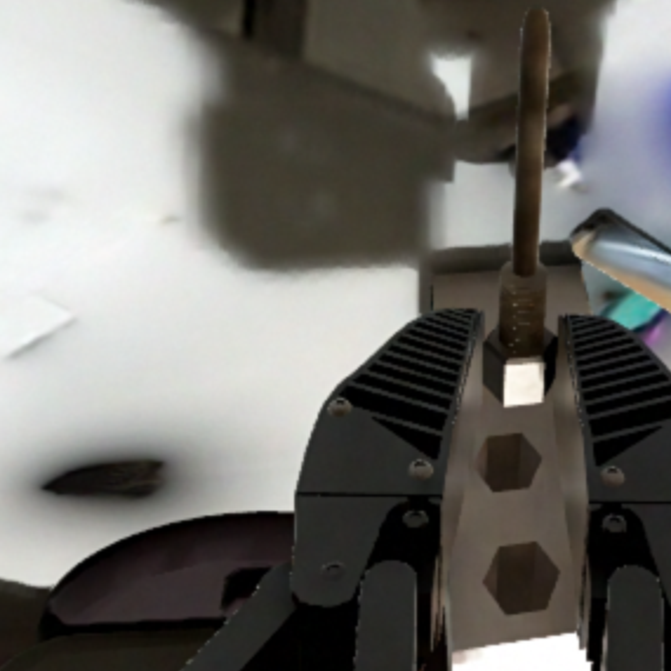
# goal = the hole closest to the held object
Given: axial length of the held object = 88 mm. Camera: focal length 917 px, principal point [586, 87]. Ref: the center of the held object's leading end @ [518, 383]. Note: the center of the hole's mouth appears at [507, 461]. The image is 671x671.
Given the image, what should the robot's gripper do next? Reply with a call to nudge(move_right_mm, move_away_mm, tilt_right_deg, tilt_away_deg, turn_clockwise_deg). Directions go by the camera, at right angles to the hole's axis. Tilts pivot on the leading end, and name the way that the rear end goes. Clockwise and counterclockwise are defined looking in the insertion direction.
nudge(-1.6, 3.3, 0, -9, 0)
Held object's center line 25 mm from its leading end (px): [523, 292]
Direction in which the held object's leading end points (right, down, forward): [-0.07, 0.90, 0.44]
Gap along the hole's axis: 35 mm
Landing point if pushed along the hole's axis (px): [513, 474]
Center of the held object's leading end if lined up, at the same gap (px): [512, 370]
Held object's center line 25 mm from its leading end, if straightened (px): [523, 305]
